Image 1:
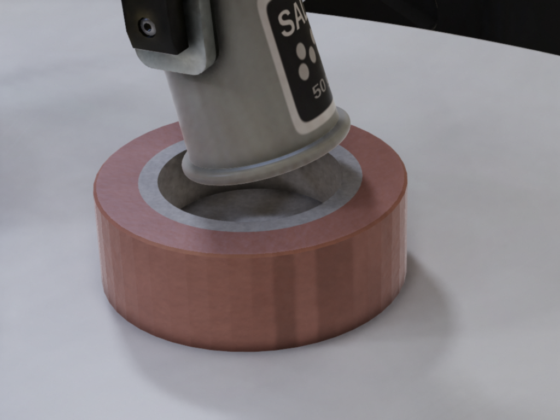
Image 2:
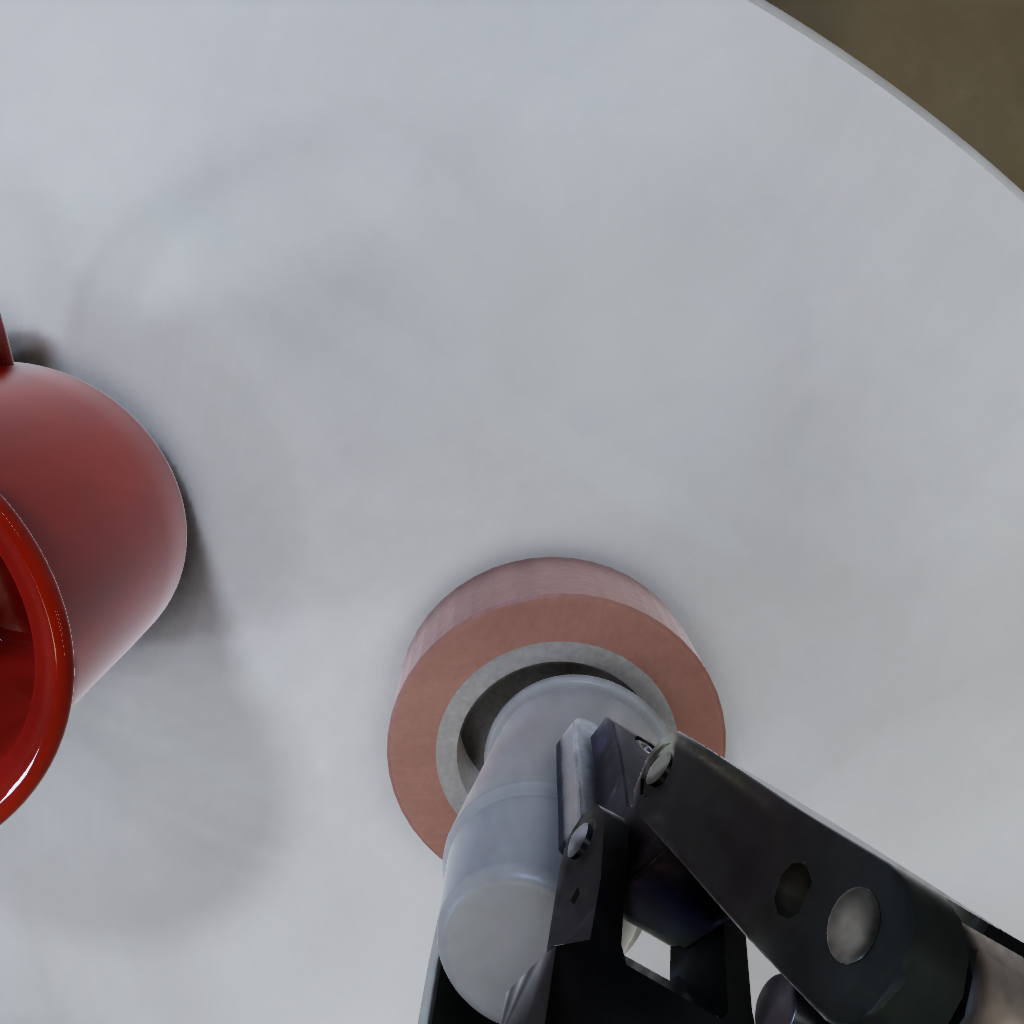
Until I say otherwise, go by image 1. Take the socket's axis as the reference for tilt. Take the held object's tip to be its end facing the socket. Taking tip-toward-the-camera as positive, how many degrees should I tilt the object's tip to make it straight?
-8 degrees
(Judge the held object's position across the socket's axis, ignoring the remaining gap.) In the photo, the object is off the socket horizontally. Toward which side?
The right side
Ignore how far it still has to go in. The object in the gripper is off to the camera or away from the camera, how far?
Away from the camera, 0.9 mm.
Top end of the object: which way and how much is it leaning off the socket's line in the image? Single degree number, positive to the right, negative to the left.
-14°
